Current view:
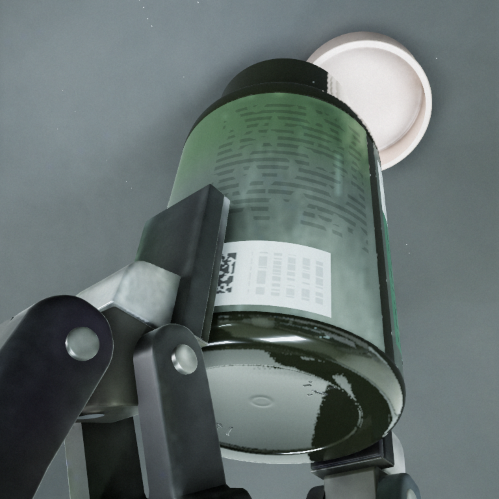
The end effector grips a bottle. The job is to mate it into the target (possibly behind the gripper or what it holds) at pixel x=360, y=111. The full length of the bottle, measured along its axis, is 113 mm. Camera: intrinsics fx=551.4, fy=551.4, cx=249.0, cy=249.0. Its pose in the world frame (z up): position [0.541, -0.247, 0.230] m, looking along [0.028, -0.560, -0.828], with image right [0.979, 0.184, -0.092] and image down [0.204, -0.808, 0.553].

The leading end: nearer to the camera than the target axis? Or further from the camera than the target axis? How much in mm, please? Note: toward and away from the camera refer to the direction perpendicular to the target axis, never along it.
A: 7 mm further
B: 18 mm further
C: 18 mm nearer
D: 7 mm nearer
D
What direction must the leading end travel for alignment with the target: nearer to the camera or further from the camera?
Further
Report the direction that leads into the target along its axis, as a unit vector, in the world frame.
[0.00, 0.00, -1.00]
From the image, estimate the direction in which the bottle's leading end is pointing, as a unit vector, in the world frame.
[-0.05, 0.25, -0.97]
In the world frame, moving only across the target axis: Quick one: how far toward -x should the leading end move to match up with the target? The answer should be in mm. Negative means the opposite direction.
-29
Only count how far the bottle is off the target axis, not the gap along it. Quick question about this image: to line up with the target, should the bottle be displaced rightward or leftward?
It should be displaced rightward.
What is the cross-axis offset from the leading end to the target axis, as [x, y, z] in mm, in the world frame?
[29.1, 2.1, 0.0]
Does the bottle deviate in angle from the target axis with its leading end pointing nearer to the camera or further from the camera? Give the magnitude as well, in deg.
Nearer, 14°
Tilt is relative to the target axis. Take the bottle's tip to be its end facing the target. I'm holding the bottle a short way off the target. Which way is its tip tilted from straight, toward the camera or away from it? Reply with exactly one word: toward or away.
toward
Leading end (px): (284, 119)
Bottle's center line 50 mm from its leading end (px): (276, 217)
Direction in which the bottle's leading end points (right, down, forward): [0.09, -0.74, 0.66]
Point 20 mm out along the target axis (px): (364, 131)
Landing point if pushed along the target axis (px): (286, 101)
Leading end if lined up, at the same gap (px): (364, 130)
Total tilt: 14°
